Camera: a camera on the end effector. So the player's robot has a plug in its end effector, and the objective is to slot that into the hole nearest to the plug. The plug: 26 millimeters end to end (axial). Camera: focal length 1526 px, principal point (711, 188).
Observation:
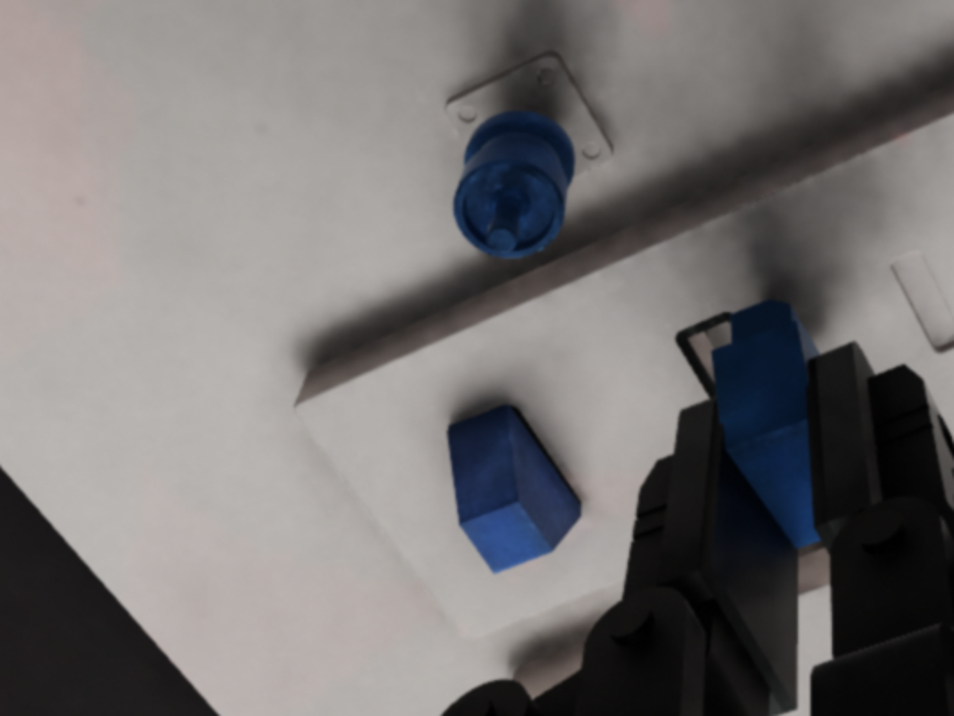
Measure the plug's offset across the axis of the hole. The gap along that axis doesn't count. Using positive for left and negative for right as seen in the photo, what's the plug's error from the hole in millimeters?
-5.4 mm

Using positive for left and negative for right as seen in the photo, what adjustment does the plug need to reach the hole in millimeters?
+5.4 mm

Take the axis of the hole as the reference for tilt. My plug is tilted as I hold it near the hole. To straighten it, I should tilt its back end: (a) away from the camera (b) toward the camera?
b

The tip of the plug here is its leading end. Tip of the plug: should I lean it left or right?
Right.

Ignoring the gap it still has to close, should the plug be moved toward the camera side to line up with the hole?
No

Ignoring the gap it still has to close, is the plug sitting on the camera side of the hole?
Yes
